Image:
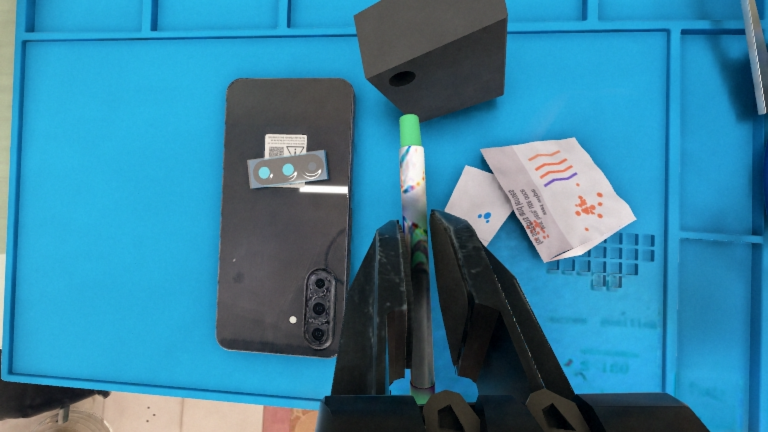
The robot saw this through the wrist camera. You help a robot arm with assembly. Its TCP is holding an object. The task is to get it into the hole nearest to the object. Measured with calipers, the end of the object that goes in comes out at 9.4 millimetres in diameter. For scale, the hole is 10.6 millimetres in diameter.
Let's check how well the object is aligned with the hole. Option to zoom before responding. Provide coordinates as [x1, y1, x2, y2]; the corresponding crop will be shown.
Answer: [300, 40, 480, 220]
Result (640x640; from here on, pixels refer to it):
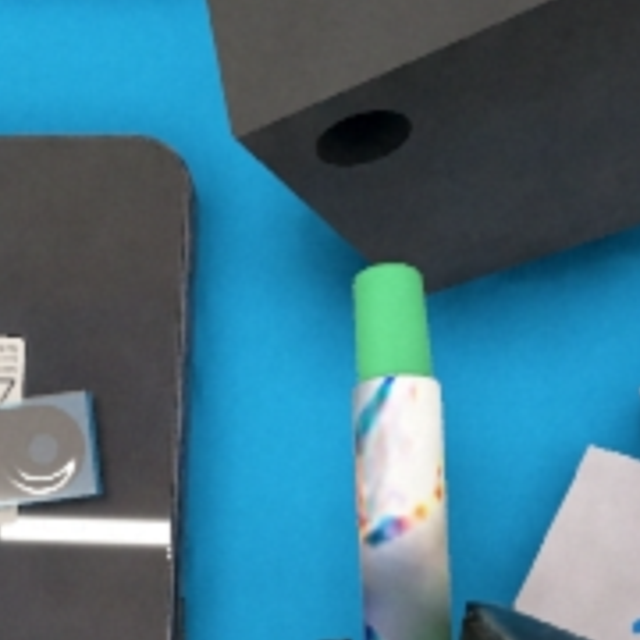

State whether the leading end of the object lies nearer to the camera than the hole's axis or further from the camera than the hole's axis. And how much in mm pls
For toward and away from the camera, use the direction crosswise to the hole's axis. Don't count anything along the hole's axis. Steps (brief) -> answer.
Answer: Leading end at [387, 274], hole at [363, 139]
Gap along the axis ≈ 15.6 mm
Pushed straight in, it lands at [360, 131]
Its miss has a component of 8.6 px nearer to the camera
Scale that way ≈ 4.8 px/mm
Offset = 8.6 / 4.8 = 1.8 mm
=> 1.8 mm nearer

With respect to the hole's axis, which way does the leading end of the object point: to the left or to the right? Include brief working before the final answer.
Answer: Leading end at [387, 274]
30 mm back along its center line: [399, 556]
If it were straight, that would be at [440, 551]
The difference has a component of 41.3 px to the left
At about 9.57 px/mm, that's 41.3 / 9.57 = 4.3 mm
Its back end leans asin(4.3 / 30) = 8° that way, so its leading end points to the right
=> right
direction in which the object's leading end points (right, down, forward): [-0.04, -1.00, 0.01]
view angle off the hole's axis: 63°
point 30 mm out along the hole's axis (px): [414, 410]
